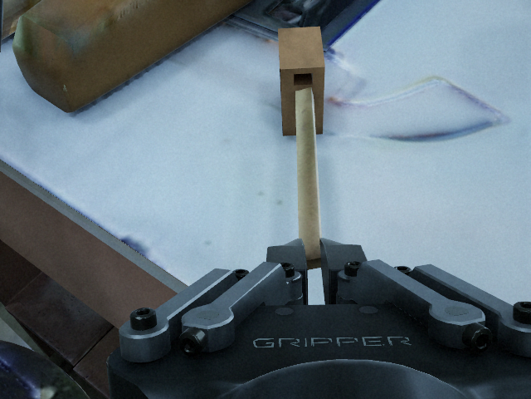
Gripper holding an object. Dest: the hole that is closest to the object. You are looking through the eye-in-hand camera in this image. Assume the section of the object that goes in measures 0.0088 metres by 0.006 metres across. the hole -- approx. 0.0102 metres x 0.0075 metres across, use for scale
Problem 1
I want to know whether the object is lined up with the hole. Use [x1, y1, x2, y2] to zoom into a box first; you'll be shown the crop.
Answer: [250, 50, 350, 150]
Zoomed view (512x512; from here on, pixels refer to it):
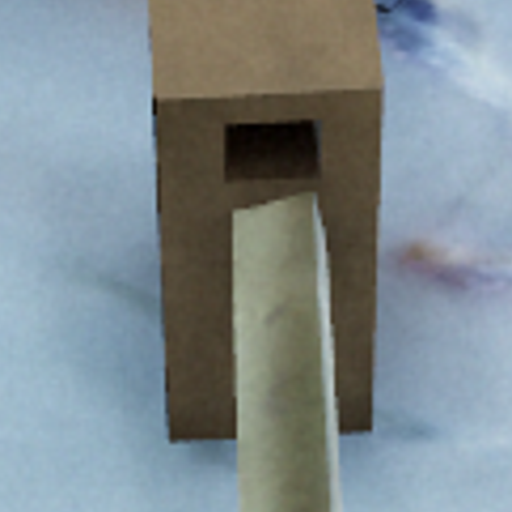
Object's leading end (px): (279, 225)
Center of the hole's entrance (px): (273, 151)
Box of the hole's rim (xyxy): [223, 119, 323, 182]
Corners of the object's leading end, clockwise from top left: (230, 211), (313, 191), (327, 238), (245, 258)
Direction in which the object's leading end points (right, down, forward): [0.02, -0.72, 0.69]
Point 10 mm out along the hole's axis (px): (278, 215)
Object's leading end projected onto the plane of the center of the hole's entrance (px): (274, 169)
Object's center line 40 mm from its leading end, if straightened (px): (303, 509)
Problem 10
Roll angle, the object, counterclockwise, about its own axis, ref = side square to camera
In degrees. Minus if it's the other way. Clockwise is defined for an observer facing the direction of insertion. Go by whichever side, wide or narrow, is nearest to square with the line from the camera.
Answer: 13
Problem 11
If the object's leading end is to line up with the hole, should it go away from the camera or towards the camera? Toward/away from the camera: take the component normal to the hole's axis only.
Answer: Towards
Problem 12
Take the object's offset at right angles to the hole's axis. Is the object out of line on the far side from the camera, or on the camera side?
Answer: On the far side from the camera, 2.3 mm.
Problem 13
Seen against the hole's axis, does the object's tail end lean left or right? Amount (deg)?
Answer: Left, 1°
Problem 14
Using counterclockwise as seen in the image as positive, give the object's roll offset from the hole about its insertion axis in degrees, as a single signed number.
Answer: 15
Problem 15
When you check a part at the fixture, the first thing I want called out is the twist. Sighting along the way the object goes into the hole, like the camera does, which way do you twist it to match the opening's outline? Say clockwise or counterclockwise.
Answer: clockwise
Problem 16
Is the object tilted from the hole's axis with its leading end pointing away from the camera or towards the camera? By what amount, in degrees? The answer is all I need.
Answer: Away, 5°
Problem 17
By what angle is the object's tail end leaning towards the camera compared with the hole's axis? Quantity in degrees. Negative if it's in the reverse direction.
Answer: 5
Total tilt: 5°
